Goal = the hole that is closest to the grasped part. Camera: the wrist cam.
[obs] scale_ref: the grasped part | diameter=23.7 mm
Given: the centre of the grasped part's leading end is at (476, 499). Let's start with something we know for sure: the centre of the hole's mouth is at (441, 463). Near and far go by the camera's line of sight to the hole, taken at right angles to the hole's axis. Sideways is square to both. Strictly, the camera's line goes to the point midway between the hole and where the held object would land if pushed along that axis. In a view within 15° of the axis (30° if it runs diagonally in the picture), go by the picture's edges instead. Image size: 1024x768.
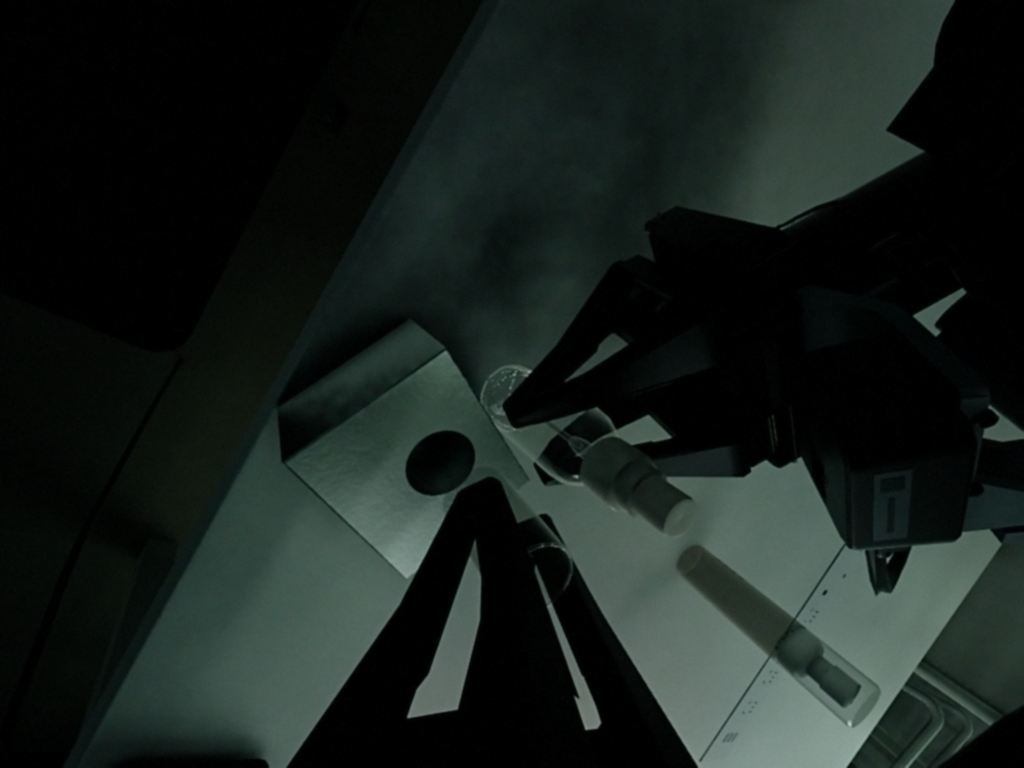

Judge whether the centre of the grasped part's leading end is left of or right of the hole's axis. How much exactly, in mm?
3.0 mm right
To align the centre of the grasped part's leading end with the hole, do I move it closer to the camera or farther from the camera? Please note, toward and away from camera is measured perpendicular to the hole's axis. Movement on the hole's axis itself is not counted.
closer
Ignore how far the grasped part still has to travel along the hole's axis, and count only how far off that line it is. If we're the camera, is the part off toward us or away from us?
away from us
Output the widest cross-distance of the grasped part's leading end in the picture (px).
73
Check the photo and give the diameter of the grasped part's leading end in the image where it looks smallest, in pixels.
55
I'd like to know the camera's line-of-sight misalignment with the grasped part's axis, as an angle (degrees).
40.3
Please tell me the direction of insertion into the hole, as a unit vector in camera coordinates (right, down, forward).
[-0.45, -0.34, 0.83]
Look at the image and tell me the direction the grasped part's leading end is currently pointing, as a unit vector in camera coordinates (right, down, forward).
[-0.45, -0.32, 0.84]
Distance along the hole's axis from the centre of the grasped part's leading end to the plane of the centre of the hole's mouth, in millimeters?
24.2 mm
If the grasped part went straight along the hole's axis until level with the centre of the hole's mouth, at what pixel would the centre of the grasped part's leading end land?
(451, 464)
